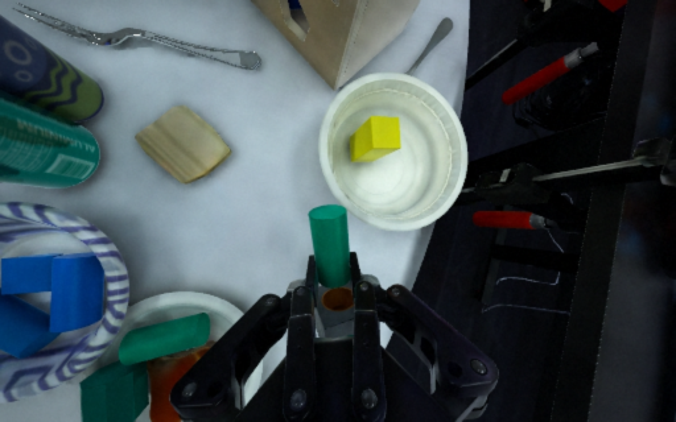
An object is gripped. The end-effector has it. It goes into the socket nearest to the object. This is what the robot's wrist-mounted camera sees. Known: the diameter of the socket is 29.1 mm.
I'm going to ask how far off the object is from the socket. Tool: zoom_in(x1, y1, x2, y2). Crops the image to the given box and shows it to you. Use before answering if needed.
zoom_in(240, 160, 420, 340)
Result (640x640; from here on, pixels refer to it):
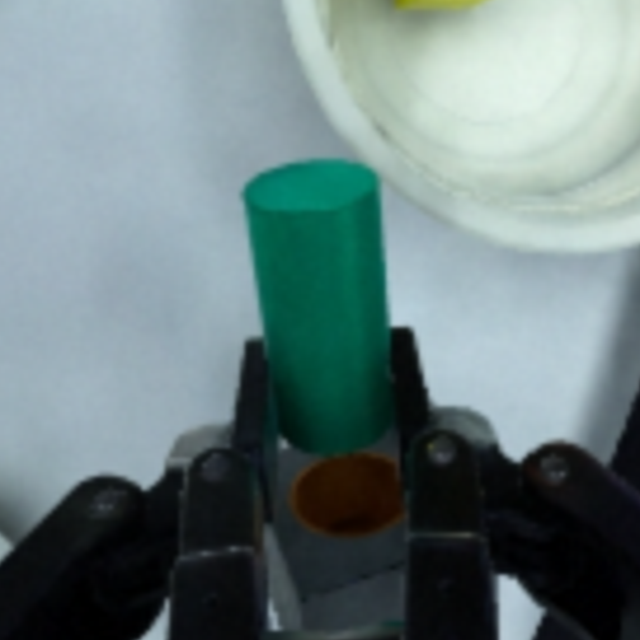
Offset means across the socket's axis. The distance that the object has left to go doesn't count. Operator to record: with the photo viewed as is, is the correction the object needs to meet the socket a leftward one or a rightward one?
Rightward
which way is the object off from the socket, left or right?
left
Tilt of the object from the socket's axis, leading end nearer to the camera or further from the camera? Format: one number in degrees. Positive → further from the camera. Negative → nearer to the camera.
7
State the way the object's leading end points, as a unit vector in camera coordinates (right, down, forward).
[0.08, 0.92, 0.37]
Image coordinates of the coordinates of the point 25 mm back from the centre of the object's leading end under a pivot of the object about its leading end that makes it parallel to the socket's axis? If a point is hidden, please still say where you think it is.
(327, 317)
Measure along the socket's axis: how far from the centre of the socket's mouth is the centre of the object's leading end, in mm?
23.9 mm
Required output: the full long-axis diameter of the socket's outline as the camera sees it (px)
117
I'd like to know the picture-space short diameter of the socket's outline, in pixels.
79
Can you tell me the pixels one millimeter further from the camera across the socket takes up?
2.7
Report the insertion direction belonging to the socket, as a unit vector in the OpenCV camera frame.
[0.08, 0.96, 0.26]
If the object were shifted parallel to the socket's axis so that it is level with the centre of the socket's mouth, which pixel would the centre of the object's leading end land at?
(343, 499)
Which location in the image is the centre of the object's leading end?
(335, 413)
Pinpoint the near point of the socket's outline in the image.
(356, 533)
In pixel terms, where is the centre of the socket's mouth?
(352, 491)
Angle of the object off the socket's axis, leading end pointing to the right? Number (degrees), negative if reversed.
1
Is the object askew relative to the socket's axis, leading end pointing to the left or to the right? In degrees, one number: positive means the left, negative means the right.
-1
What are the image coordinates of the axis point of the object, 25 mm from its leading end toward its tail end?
(326, 324)
